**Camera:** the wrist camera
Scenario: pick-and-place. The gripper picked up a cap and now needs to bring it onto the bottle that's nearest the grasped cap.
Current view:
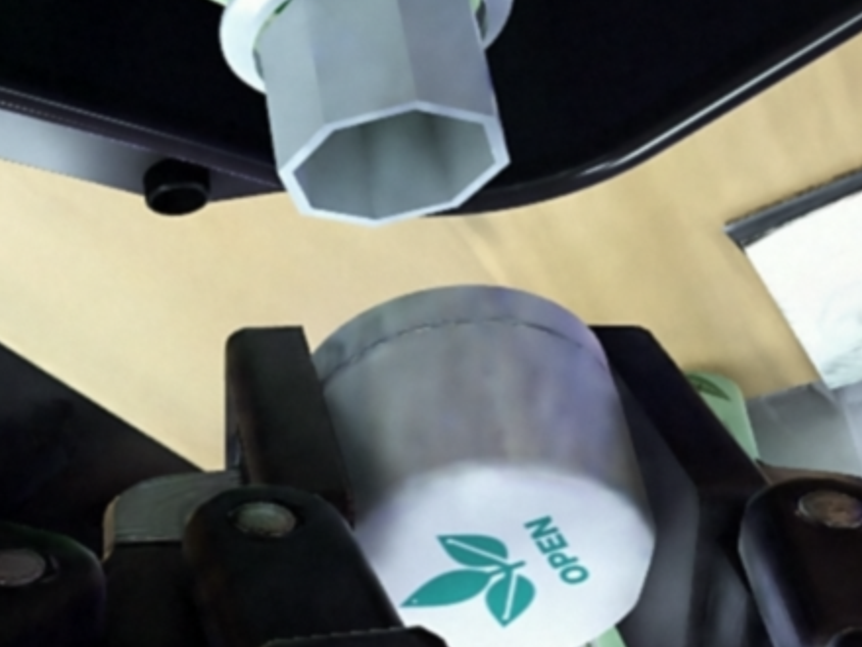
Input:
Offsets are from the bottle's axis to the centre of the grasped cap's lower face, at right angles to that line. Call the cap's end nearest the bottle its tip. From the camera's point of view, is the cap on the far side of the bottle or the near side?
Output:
The near side
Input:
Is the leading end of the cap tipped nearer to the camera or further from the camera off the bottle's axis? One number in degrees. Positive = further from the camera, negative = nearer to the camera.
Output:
19
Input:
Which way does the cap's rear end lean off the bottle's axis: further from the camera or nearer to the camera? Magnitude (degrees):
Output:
Nearer, 19°
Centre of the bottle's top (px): (394, 167)
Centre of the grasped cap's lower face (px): (447, 397)
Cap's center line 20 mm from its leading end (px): (483, 570)
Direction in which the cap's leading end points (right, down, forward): [-0.01, -0.66, 0.75]
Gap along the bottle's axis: 28.5 mm
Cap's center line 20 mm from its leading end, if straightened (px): (487, 604)
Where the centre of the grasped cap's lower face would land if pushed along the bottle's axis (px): (397, 141)
